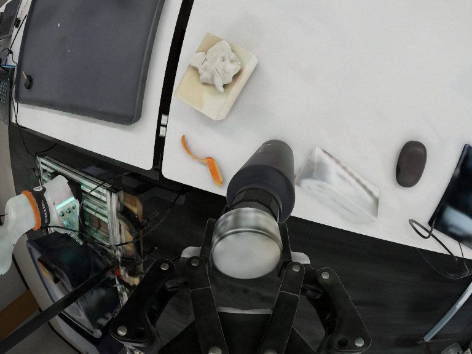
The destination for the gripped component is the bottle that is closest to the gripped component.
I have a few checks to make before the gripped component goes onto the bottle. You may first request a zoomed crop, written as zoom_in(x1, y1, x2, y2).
zoom_in(190, 180, 300, 290)
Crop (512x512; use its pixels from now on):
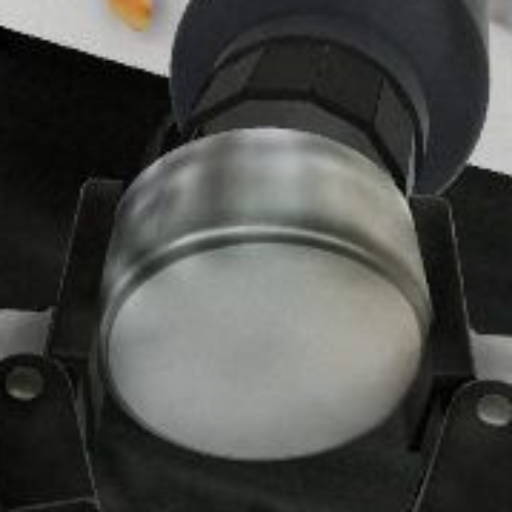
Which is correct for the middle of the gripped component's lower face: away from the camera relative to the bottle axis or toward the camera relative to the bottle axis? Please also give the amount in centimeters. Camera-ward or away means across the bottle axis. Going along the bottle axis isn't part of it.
0.22 cm away
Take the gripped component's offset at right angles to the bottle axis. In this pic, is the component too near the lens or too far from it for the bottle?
Too far
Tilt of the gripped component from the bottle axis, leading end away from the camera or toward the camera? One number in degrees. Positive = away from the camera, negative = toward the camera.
-3
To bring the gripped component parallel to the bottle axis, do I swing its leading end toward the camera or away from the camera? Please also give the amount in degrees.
3° away
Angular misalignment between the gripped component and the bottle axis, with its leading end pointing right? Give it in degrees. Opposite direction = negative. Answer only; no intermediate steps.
-15
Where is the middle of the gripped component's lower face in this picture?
(261, 256)
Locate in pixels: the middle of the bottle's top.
(282, 204)
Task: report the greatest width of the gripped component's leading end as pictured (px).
308
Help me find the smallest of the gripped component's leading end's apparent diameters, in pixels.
236
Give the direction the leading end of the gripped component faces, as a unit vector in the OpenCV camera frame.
[0.02, -0.41, 0.91]
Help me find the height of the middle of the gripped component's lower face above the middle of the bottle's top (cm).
1.40
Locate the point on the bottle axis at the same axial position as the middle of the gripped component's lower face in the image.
(266, 245)
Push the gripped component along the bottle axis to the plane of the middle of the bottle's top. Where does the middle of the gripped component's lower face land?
(278, 214)
